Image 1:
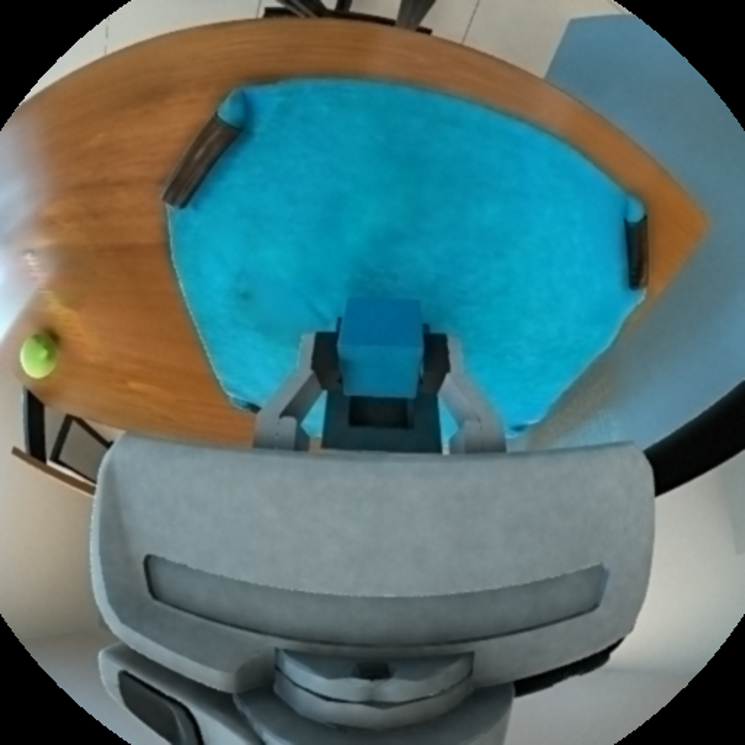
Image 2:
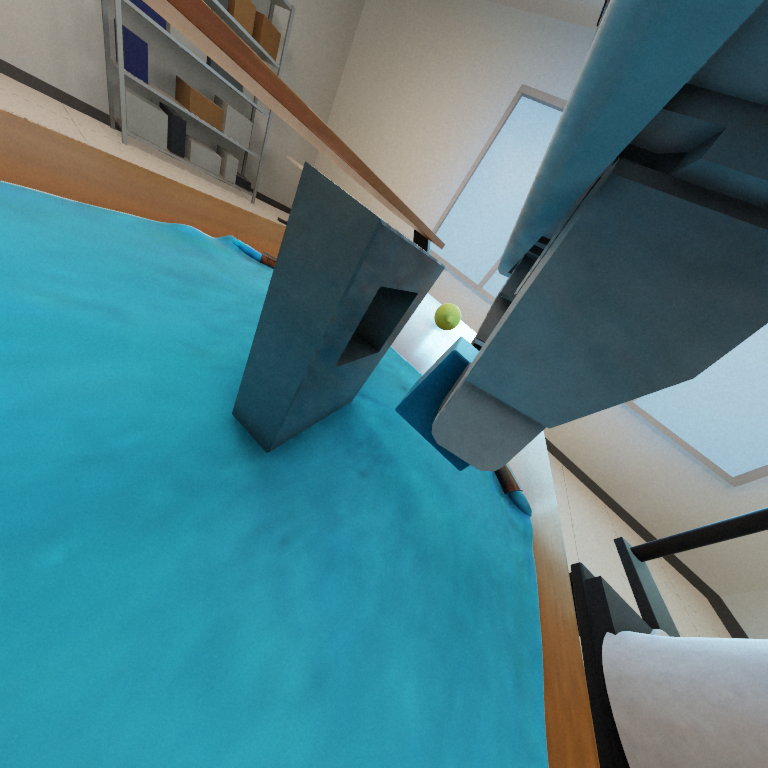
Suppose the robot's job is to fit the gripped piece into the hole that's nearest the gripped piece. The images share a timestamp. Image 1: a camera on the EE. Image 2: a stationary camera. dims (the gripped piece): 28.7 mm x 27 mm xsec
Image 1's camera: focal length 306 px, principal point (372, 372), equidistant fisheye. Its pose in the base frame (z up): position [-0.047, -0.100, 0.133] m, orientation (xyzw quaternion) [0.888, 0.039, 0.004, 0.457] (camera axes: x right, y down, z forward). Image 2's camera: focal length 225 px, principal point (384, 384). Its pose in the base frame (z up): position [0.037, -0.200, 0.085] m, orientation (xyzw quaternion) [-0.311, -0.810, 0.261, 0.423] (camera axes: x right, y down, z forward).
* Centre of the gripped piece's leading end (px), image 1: (381, 371)
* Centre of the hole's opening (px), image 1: (381, 399)
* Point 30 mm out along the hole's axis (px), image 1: (388, 362)
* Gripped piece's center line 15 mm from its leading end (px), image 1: (381, 346)
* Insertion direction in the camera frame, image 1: [-0.07, 0.58, 0.81]
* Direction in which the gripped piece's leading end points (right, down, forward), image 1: [0.01, 0.63, 0.78]
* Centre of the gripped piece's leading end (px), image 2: (430, 369)
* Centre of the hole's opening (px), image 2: (379, 327)
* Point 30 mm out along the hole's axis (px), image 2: (443, 384)
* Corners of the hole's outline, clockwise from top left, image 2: (380, 286), (418, 293), (378, 352), (333, 367)
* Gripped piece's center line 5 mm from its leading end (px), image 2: (440, 379)
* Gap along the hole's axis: 23.3 mm
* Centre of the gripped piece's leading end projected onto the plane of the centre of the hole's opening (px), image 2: (381, 327)
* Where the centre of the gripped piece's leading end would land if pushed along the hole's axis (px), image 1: (376, 399)

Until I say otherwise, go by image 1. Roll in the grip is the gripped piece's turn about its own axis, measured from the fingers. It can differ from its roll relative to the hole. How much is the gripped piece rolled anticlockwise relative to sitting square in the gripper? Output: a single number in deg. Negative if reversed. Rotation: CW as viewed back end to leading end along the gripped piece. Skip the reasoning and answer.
-2

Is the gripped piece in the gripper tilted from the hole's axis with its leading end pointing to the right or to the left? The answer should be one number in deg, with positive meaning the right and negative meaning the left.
5

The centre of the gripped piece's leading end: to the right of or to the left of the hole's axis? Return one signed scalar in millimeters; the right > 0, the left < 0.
-2.4

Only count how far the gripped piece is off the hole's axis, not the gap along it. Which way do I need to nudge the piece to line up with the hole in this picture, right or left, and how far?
Right, 2.4 mm

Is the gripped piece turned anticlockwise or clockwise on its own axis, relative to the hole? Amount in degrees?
Clockwise, 2°

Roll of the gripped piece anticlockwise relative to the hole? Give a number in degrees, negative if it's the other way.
-2

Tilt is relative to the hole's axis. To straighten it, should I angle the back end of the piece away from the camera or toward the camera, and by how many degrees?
Toward the camera, 2 degrees

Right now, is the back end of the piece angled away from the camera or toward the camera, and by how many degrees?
Away from the camera, 2 degrees

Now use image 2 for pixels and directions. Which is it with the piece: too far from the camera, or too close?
Too far from the camera, 2.3 mm.

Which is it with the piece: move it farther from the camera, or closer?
Move it closer to the camera, 2.3 mm.
